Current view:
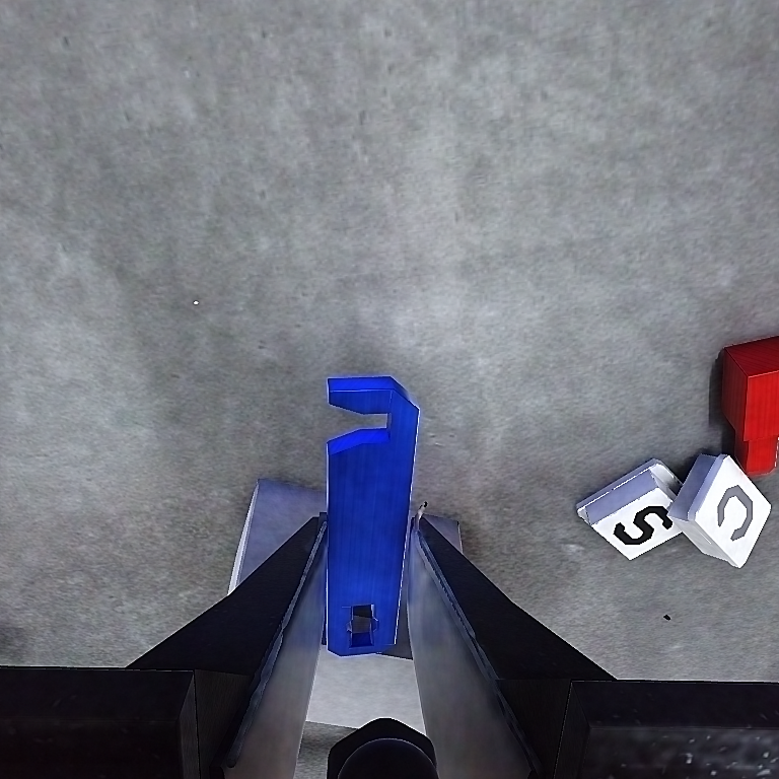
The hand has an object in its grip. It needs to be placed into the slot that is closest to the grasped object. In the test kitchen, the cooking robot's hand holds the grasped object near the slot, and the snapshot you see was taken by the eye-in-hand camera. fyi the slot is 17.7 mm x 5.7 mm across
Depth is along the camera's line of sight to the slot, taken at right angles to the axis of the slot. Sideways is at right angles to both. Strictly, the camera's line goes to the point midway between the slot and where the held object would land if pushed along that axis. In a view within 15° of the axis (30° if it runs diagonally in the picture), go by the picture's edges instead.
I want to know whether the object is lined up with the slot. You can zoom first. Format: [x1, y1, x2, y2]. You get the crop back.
[170, 429, 520, 779]
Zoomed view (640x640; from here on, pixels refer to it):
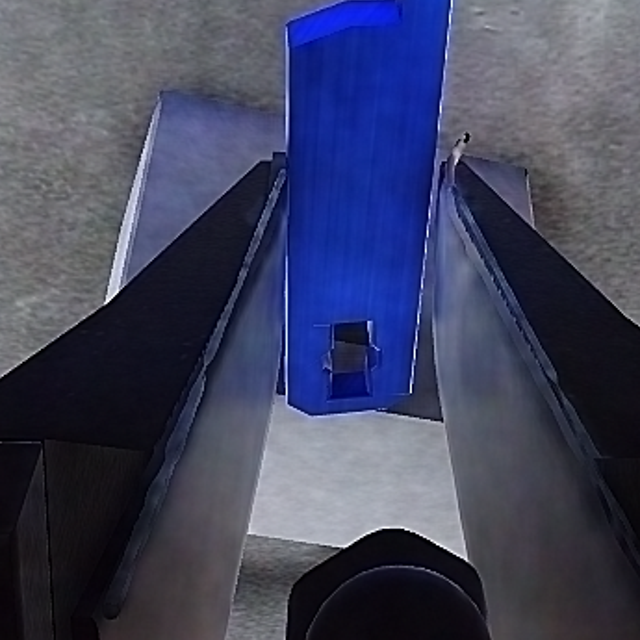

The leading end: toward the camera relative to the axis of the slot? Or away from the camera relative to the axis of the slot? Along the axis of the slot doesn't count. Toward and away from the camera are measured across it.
toward

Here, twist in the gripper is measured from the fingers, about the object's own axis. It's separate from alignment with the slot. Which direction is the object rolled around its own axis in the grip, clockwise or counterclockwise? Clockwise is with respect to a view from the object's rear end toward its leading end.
counterclockwise

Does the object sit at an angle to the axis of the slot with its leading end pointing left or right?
right

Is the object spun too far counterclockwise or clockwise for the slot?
Counterclockwise

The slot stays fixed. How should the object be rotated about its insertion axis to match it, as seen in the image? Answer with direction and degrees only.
clockwise 7 degrees

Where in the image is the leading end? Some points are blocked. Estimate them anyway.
x=347, y=400

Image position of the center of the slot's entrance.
x=338, y=323

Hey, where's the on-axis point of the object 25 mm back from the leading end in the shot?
x=353, y=275

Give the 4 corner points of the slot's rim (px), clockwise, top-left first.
x=280, y=296, x=396, y=317, x=397, y=351, x=277, y=330

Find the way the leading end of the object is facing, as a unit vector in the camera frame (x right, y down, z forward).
[-0.06, 0.82, 0.58]

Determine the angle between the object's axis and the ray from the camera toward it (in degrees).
33

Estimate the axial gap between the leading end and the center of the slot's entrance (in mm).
6.3

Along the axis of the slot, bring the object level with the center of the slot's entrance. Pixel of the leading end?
x=333, y=426

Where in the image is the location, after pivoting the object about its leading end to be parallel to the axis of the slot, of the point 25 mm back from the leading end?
x=406, y=283

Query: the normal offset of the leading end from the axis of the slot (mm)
16.1
